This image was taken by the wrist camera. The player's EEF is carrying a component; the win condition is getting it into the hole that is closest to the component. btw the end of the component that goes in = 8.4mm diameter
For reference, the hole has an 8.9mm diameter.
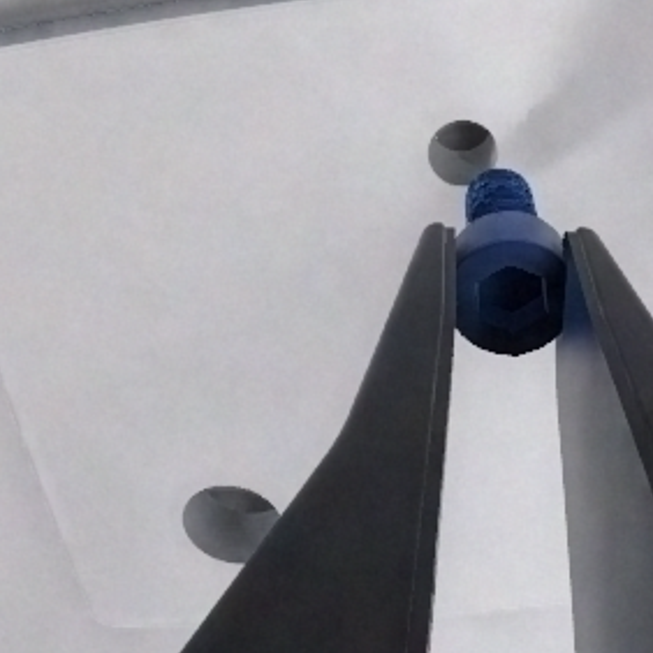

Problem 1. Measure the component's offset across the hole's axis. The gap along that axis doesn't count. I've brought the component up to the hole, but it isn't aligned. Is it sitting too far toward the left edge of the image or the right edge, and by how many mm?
The right edge, 3.9 mm

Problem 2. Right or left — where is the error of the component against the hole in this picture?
Right

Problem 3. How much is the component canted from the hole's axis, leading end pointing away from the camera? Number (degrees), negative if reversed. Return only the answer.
1.1

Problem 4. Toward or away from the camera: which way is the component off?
Away from the camera

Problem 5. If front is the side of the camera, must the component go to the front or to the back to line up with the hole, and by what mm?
To the front, 3.1 mm.

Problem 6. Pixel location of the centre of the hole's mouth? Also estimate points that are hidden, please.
(463, 153)

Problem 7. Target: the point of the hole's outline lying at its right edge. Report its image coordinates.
(497, 149)

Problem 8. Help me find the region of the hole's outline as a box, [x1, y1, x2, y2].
[428, 120, 497, 185]

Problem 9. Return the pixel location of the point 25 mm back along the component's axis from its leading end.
(508, 286)

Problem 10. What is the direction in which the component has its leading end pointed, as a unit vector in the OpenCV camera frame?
[0.02, -0.40, 0.92]

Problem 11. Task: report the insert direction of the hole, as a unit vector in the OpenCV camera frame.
[0.00, -0.42, 0.91]

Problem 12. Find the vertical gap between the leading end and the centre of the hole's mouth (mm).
9.0 mm

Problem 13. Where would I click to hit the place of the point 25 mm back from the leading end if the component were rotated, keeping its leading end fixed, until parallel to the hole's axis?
(512, 290)

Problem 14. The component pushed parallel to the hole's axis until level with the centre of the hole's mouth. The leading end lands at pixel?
(494, 172)

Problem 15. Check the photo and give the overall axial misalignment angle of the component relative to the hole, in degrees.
1.4°
